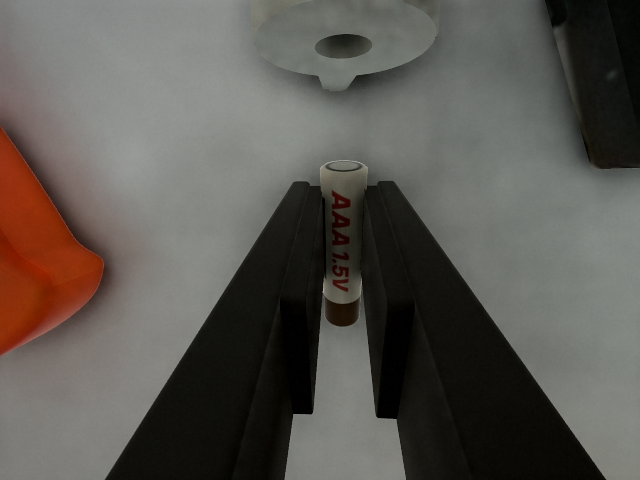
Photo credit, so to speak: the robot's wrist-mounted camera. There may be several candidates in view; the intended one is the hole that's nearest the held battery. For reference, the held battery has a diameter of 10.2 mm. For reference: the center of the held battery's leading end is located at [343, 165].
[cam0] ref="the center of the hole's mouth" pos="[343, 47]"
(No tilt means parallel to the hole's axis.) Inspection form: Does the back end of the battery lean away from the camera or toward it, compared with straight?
The back end leans 18.8° away from the camera.
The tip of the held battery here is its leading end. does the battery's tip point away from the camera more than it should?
no
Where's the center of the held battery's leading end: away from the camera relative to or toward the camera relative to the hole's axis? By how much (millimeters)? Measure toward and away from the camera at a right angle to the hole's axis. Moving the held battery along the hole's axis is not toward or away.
0 mm
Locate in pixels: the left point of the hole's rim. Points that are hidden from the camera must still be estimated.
[314, 48]
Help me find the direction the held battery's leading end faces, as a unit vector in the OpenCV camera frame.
[-0.03, -0.86, -0.50]
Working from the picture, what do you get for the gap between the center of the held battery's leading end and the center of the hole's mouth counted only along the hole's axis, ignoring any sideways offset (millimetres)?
23 mm
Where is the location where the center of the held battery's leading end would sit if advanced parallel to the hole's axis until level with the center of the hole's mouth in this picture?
[344, 48]
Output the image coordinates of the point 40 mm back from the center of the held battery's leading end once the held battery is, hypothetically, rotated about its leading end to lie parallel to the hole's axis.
[343, 336]
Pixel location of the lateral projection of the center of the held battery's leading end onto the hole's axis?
[343, 165]
